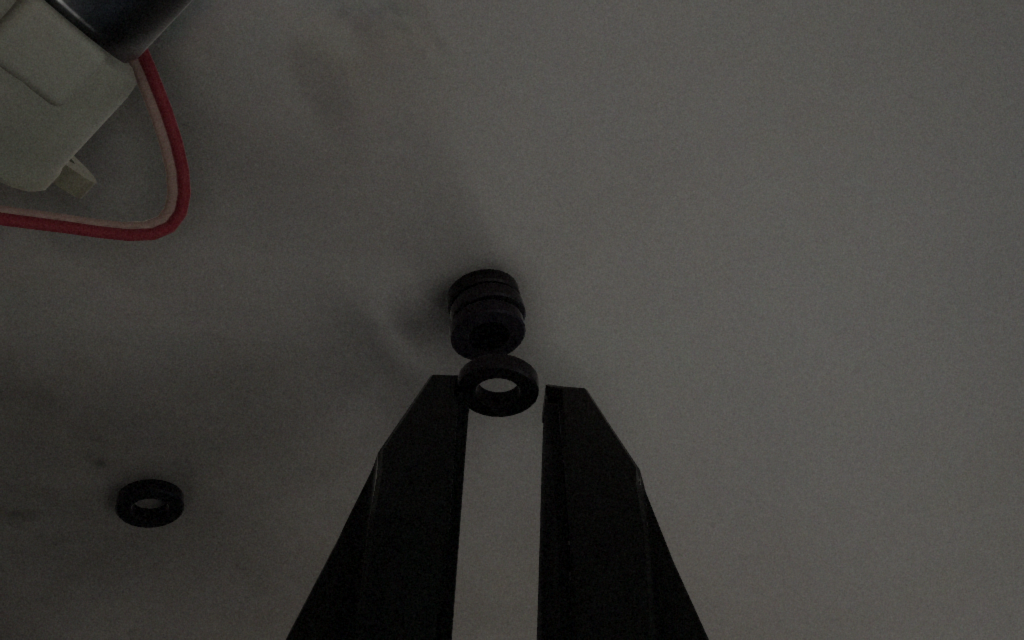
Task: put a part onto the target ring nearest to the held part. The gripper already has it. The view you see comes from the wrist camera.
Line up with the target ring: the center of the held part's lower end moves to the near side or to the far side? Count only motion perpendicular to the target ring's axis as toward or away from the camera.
far side
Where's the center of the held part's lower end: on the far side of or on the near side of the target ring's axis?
near side
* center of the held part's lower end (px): [498, 378]
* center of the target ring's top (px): [488, 337]
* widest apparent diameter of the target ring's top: 76 px
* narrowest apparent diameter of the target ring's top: 50 px
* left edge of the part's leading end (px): [458, 382]
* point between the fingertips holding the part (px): [497, 384]
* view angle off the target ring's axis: 48 deg
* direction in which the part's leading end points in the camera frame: [0.01, -0.74, 0.68]
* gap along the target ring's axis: 9.6 mm
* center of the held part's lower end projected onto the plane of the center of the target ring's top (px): [484, 319]
